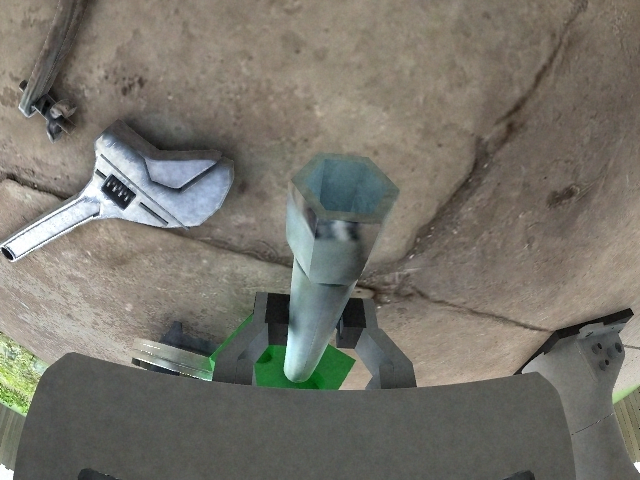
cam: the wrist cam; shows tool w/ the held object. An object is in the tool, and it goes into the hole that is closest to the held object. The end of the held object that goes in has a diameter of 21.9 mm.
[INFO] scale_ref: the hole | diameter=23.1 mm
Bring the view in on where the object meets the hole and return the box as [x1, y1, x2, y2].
[210, 280, 360, 430]
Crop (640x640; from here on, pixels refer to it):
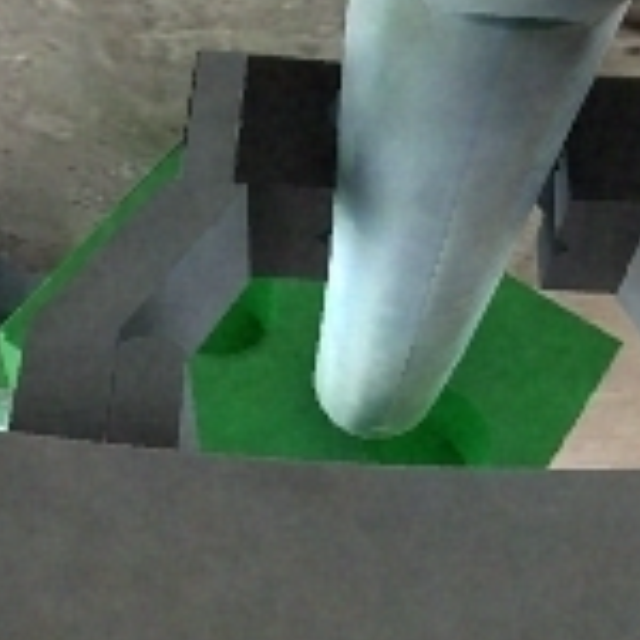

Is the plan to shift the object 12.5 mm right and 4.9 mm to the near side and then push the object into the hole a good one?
No. Swing the object's rear end 11° to the far side, pivoting on its leading end. Then make that move, and push it straight in.

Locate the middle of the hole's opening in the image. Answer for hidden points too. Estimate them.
(427, 440)

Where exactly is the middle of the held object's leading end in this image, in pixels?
(375, 380)

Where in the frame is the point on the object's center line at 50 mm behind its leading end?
(396, 304)

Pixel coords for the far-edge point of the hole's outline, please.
(448, 387)

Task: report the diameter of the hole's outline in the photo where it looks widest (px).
130 px

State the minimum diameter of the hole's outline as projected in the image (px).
114 px

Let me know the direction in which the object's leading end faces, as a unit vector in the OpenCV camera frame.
[-0.12, 0.59, 0.80]

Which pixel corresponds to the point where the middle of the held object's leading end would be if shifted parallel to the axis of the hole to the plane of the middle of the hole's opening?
(371, 392)
